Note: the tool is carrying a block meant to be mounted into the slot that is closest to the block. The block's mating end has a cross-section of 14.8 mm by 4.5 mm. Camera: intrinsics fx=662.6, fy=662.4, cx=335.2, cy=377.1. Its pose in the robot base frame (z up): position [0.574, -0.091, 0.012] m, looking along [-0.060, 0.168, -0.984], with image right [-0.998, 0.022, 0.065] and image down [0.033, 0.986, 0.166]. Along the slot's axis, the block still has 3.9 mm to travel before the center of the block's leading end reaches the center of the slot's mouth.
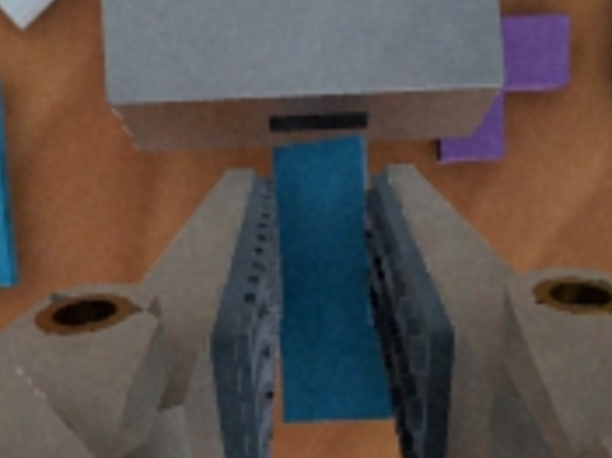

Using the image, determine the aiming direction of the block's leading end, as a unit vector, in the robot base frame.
[0.01, -0.98, -0.22]

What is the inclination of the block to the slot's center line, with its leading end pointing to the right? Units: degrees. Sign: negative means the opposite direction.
2

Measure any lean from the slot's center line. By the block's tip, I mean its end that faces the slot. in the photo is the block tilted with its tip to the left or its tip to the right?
right

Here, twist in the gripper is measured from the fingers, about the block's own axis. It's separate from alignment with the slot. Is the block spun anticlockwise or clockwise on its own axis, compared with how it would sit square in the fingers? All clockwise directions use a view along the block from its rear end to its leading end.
Anticlockwise

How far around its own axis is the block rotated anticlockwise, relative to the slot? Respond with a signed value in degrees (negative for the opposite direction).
17

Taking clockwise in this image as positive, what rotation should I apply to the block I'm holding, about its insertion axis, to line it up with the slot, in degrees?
+17°
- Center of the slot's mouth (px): (319, 122)
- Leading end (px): (319, 145)
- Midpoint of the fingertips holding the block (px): (322, 239)
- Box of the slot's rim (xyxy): [268, 112, 370, 132]
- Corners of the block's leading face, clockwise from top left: (271, 146), (360, 133), (366, 144), (281, 156)
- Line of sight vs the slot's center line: 66 degrees
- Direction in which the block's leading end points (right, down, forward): [-0.04, -1.00, 0.05]
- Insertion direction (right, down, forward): [-0.07, -1.00, 0.04]
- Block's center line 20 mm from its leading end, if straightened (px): (327, 267)
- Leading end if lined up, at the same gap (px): (320, 145)
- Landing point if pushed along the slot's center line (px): (317, 122)
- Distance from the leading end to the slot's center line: 0.3 mm
